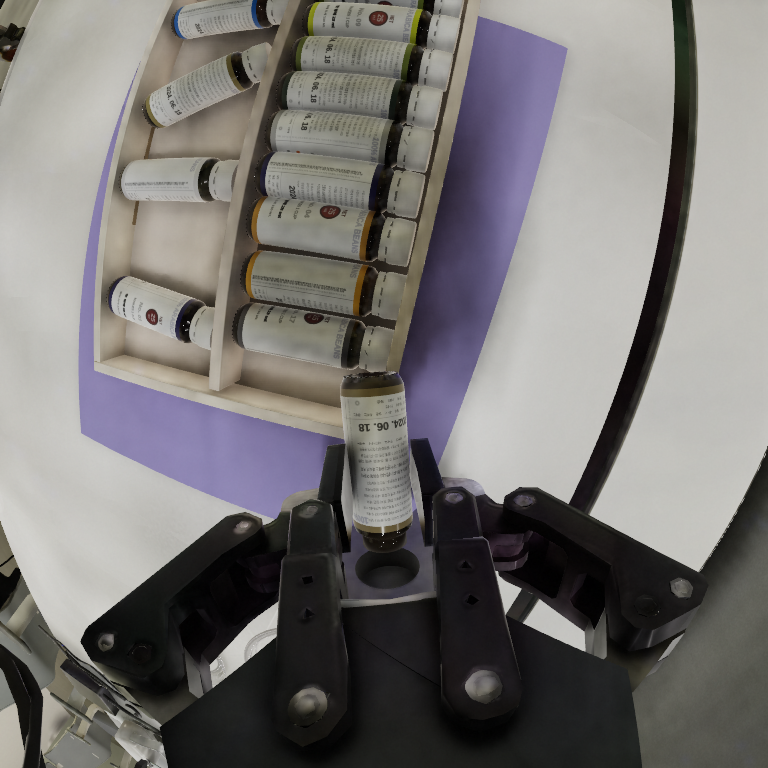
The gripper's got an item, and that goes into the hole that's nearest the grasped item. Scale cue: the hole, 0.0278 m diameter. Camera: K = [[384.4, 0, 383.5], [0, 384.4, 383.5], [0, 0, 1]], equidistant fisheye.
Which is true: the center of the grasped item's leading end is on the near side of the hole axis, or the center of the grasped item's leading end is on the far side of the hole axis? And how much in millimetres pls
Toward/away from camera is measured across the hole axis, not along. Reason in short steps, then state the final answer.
Leading end at [384, 541], hole at [387, 566]
Gap along the axis ≈ 12.7 mm
Pushed straight in, it lands at [386, 563]
Its miss has a component of 2.7 px to the far side
Scale that way ≈ 1.51 px/mm
Offset = 2.7 / 1.51 = 1.8 mm
=> 1.8 mm to the far side

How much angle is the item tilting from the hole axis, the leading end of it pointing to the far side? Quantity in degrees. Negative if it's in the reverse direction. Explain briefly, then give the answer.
Leading end at [384, 541]
50 mm back along its center line: [375, 426]
If it were straight, that would be at [375, 433]
The difference has a component of 8.5 px to the far side
At about 1.03 px/mm, that's 8.5 / 1.03 = 8.3 mm
Its tail end leans asin(8.3 / 50) = 10° that way, so its leading end points to the near side
=> -10

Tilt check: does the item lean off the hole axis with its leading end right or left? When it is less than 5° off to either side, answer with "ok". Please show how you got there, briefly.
Leading end at [384, 541]
50 mm back along its center line: [375, 426]
If it were straight, that would be at [375, 433]
The difference has a component of 0.1 px left
At about 2.7 px/mm, that's 0.1 / 2.7 = 0.0 mm
Its tail end leans asin(0.0 / 50) = 0° that way
=> ok
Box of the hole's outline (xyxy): [355, 546, 419, 588]
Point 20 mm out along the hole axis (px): [384, 531]
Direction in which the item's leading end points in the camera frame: [0.08, 0.99, 0.11]
